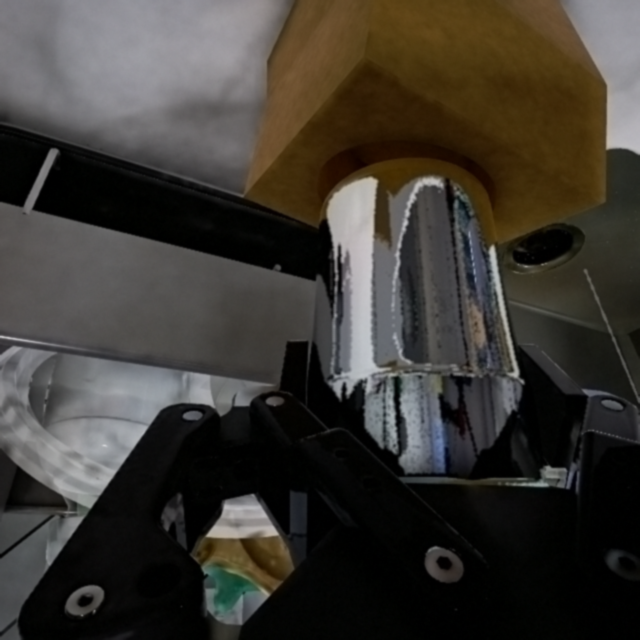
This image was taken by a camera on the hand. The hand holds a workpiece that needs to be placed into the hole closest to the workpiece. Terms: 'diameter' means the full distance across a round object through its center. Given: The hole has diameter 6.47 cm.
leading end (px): (401, 203)
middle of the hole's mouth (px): (403, 198)
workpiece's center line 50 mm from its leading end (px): (410, 338)
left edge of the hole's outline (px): (316, 188)
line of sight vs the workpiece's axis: 57 degrees
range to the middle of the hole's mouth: 19.0 cm
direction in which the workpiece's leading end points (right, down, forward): [0.01, -0.94, 0.35]
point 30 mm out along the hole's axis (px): (392, 273)
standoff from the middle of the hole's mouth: 5 mm
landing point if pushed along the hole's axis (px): (403, 190)

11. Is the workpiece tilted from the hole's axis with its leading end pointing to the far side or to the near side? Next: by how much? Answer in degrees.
far side, 3 degrees

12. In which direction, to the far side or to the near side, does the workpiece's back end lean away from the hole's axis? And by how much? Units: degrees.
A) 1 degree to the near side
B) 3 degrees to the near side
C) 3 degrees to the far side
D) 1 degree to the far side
B

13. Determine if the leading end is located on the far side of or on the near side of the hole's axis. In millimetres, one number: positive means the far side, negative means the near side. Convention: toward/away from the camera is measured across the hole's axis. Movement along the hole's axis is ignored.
-5

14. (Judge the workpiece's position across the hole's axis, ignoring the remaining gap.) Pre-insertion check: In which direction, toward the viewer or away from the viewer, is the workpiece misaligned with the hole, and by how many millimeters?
Toward the viewer, 5 mm

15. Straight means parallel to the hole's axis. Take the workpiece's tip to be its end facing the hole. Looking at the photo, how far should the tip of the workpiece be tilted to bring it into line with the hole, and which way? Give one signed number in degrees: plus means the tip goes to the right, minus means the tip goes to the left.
10°

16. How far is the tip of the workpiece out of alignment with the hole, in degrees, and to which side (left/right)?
10 degrees, left
